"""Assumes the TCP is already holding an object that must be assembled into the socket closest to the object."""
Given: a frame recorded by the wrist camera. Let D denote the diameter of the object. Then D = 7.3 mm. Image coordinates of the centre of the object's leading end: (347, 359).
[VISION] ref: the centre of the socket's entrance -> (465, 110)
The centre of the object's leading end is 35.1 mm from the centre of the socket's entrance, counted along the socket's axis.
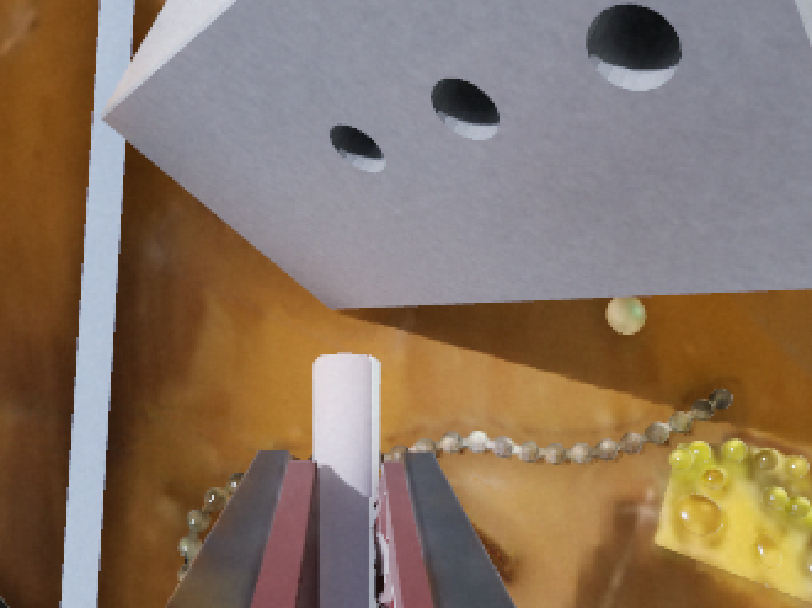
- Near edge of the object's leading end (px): (351, 353)
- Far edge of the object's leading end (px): (342, 364)
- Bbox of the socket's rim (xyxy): [431, 78, 499, 139]
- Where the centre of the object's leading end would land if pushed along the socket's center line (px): (486, 94)
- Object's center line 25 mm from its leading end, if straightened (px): (240, 560)
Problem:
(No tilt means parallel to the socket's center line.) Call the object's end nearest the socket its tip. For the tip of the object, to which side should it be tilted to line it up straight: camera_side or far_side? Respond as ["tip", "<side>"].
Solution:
["tip", "far_side"]
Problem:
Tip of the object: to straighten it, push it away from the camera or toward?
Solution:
Away
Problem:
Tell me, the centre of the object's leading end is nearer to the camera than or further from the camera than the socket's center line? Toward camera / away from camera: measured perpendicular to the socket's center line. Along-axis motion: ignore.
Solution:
Nearer
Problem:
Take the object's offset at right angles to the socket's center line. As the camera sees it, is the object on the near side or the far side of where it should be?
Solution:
the near side
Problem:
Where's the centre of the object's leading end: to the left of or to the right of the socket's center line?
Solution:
Right
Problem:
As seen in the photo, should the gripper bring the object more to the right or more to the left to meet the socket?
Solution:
It should bring it more to the left.
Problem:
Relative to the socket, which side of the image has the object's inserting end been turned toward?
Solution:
Left
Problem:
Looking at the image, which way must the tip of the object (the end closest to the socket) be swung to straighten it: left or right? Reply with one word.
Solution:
right
